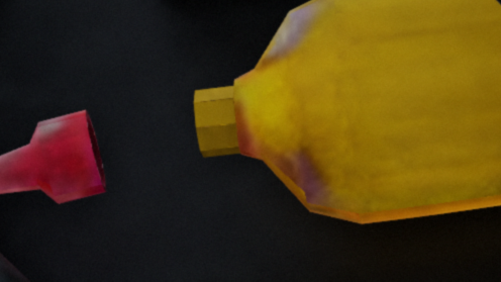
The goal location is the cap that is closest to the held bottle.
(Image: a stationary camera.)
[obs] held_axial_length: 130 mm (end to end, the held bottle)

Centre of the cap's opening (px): [95, 151]
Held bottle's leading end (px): [199, 123]
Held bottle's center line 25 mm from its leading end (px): [308, 110]
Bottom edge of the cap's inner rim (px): [103, 187]
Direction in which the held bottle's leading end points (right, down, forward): [-0.98, 0.12, 0.15]
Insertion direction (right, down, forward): [-0.97, 0.22, 0.06]
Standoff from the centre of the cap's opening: 2.46 cm
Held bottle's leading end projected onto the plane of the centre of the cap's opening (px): [93, 148]
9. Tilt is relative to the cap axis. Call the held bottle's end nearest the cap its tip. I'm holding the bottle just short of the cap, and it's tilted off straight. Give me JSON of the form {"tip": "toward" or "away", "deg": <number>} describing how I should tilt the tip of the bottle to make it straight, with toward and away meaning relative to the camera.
{"tip": "toward", "deg": 5}
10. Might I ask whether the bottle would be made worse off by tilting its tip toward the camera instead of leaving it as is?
No
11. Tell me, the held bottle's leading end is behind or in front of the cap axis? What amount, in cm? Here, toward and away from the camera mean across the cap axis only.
Hard to tell from this view: probably between 0.50 cm in front and 0.70 cm behind. A closer look or another angle would help.
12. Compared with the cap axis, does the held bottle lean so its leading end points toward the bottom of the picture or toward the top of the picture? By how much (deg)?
Up, 6°
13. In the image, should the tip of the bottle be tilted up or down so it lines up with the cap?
down
